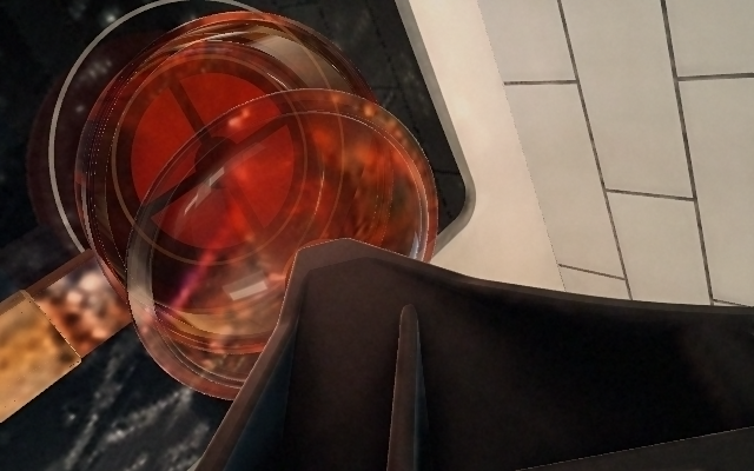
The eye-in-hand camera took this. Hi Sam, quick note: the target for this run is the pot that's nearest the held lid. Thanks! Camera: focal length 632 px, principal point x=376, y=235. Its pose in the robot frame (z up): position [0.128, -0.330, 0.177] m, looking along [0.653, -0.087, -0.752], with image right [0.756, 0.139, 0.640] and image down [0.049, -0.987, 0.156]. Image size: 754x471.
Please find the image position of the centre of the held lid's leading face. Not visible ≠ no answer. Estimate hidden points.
x=299, y=255

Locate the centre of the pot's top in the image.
x=262, y=189

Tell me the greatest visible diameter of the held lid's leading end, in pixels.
340 px

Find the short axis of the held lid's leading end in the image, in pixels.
275 px

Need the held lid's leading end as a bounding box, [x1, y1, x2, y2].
[124, 88, 433, 396]

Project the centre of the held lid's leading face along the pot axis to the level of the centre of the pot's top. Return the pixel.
x=269, y=245

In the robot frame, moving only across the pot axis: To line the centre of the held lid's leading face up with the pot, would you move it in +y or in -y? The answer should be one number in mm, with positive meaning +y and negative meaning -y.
14.8

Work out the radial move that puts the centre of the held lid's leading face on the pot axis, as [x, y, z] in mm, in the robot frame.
[-4.2, 14.8, 0.0]

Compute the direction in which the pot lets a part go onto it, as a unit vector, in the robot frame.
[0.00, 0.00, -1.00]

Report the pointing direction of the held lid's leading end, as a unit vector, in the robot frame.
[0.08, 0.24, -0.97]

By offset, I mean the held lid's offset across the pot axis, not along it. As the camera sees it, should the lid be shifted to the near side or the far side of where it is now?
the near side

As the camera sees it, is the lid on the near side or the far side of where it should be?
the far side

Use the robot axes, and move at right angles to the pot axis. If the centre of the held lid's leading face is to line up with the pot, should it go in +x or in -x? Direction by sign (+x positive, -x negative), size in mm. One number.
-4.2

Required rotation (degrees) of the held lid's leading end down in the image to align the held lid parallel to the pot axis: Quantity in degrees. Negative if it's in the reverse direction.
15

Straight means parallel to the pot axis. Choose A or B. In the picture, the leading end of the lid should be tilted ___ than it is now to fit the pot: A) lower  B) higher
A

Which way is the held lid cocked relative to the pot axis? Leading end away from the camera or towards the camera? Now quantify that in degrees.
Away, 2°

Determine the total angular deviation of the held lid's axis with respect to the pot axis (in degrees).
15°

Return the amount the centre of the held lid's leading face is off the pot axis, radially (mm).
15.4 mm
